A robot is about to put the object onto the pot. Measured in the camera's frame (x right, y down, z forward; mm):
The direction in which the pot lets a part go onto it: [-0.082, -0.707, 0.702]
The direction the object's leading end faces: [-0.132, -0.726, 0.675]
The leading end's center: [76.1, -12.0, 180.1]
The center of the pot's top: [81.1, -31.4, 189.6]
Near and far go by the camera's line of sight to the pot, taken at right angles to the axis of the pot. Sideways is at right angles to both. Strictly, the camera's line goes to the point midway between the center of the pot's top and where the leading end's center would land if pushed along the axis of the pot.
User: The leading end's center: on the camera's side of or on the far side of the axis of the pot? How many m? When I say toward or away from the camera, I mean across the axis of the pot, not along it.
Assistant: 0.0013 m to the far side

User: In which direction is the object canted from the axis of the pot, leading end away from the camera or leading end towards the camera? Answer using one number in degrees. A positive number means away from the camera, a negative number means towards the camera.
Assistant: -3.3

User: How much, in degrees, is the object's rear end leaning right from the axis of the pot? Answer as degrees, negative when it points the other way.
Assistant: 1.1

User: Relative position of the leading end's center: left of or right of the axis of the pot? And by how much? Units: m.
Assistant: 0.0095 m left
